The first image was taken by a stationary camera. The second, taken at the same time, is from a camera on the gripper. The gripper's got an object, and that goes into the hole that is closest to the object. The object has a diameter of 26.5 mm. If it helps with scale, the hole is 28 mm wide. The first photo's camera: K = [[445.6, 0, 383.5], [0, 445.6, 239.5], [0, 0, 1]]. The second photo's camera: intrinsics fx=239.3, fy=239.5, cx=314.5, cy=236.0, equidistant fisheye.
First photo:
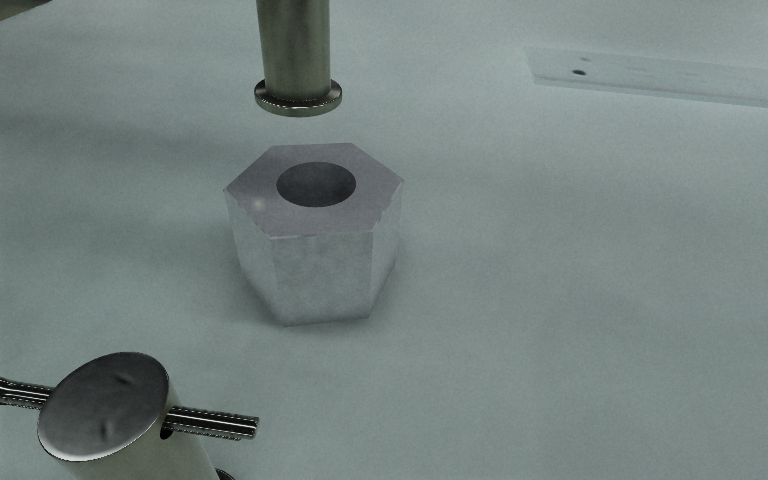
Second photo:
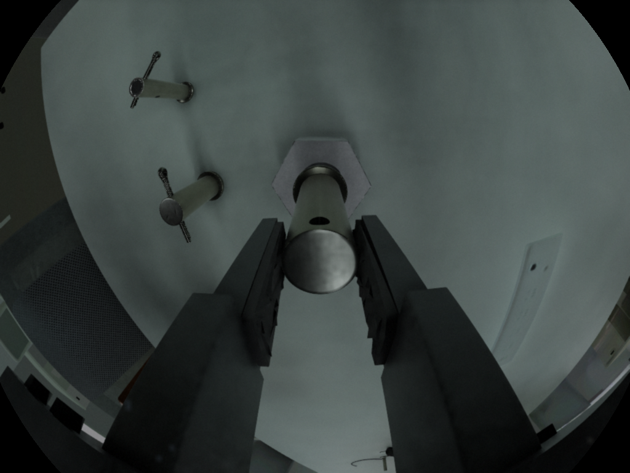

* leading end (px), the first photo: (299, 98)
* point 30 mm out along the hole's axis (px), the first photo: (312, 102)

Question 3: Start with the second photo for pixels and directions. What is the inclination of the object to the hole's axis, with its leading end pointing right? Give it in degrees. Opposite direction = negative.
-1

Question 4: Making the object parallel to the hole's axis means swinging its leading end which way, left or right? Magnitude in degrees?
1 degree right
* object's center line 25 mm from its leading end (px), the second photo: (320, 208)

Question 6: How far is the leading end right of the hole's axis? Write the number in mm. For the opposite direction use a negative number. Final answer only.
0
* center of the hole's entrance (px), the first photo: (316, 183)
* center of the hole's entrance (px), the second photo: (321, 184)

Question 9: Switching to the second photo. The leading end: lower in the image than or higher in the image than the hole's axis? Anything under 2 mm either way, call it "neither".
higher

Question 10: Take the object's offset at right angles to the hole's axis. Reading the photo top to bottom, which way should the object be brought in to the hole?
Toward the bottom
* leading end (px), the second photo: (320, 191)
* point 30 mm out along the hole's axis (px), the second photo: (320, 199)
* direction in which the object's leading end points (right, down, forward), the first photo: [-0.07, 0.75, 0.66]
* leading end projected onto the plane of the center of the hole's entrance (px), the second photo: (320, 177)
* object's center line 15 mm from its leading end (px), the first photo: (296, 48)
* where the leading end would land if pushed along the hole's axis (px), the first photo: (305, 180)

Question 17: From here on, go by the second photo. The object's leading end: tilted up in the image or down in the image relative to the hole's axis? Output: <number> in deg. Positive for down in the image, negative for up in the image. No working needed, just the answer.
0

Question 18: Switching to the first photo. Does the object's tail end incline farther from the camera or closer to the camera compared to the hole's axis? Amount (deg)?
0 degrees

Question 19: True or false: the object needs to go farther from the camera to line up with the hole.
False

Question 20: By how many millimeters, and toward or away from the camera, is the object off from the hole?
2 mm away from the camera.
